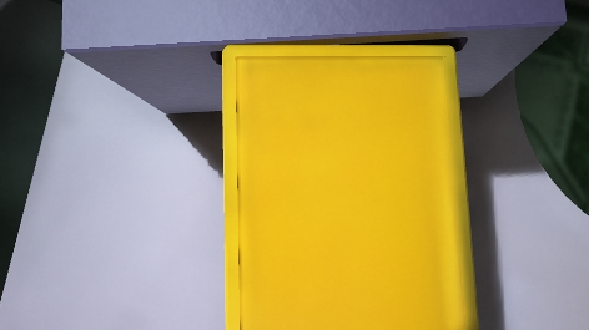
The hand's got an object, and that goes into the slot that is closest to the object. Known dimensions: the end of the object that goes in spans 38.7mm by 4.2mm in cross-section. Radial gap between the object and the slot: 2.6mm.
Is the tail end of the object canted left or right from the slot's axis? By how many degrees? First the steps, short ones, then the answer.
Leading end at [339, 45]
30 mm back along its center line: [347, 228]
If it were straight, that would be at [349, 228]
The difference has a component of 2.1 px left
At about 6.34 px/mm, that's 2.1 / 6.34 = 0.3 mm
Its tail end leans asin(0.3 / 30) = 1° that way, so its leading end points right
=> left, 1°
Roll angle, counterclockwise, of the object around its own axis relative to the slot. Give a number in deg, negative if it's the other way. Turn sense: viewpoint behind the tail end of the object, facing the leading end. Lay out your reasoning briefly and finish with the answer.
Across its leading end, its midline runs from [222, 46] to [452, 43]
Matched to the slot, that would run from [223, 50] to [455, 39]
So it's rolled about 6° clockwise
=> -6
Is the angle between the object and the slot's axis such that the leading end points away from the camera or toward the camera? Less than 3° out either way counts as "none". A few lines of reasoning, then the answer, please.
If it were straight, the object would be seen about 74° from end-on
It's seen about 74° from end-on
Its tail end leans 74 - 74 = 0°
=> none
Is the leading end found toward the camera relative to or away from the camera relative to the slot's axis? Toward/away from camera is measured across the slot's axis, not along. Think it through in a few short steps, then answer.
Leading end at [339, 45], slot at [338, 51]
Gap along the axis ≈ 0.3 mm
Pushed straight in, it lands at [339, 43]
Its miss has a component of 8.0 px toward the camera
Scale that way ≈ 1.56 px/mm
Offset = 8.0 / 1.56 = 5.1 mm
=> toward
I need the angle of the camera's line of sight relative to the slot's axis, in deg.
75°
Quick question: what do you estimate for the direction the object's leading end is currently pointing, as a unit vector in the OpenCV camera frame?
[-0.04, -0.98, 0.18]
